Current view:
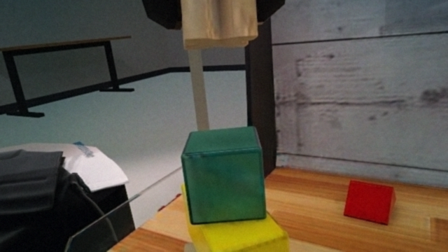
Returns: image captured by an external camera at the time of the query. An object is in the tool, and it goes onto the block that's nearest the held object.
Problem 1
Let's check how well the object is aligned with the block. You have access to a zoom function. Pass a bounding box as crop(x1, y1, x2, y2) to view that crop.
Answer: crop(120, 0, 330, 210)
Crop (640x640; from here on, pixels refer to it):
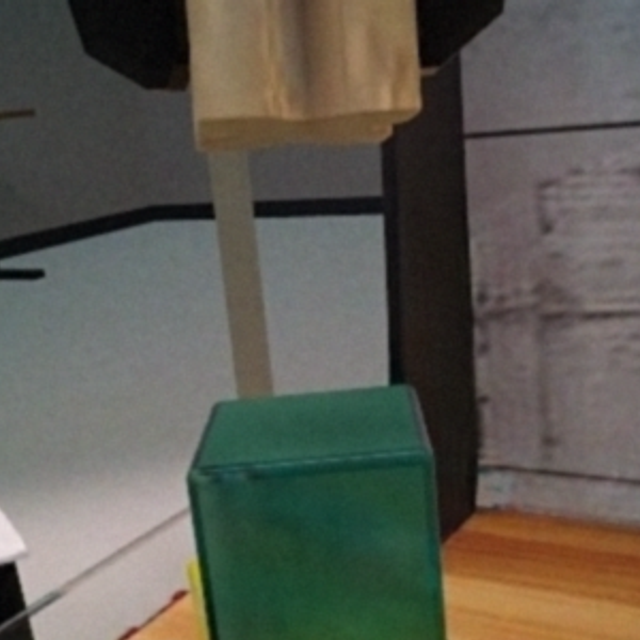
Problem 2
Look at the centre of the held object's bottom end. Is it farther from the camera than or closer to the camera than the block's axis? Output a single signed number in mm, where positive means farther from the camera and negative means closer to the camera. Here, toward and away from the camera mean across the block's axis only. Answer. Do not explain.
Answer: -2.3
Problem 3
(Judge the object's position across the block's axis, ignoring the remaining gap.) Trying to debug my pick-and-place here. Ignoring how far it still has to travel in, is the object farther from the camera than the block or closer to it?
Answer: Closer
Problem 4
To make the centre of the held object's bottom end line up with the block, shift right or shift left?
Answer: Left
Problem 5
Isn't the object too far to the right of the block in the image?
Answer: Yes
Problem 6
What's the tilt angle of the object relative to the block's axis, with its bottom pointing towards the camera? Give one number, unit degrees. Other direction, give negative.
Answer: 10
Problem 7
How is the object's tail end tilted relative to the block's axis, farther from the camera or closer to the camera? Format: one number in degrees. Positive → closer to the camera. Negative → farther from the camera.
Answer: -10
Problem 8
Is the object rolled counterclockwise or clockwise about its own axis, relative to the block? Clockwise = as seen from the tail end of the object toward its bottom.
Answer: Counterclockwise
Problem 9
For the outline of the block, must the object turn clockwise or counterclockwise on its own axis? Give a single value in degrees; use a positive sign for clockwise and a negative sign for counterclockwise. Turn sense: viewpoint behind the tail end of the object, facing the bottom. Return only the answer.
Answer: 9
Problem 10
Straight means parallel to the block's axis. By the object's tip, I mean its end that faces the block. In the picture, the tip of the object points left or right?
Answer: left
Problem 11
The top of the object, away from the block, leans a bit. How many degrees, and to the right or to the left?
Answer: 2° to the right
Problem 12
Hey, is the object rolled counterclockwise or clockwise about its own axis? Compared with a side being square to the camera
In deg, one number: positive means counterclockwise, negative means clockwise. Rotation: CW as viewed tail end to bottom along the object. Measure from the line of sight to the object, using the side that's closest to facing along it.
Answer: 7
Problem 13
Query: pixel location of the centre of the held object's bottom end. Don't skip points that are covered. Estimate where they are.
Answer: (300, 133)
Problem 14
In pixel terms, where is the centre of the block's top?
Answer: (310, 421)
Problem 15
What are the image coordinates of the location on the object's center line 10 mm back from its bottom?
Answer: (294, 46)
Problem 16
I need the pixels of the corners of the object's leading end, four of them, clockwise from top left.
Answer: (196, 122), (426, 109), (383, 142), (196, 153)
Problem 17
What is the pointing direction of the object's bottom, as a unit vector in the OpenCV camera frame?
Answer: [0.07, 0.99, 0.11]
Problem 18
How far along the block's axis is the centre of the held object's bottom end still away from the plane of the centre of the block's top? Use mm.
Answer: 36.7 mm
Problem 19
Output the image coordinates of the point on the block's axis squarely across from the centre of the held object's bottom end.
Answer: (279, 135)
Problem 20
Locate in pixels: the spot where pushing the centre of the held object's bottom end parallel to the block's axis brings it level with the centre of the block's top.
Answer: (330, 425)
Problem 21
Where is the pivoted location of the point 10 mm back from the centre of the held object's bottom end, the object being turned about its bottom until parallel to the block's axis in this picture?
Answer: (291, 44)
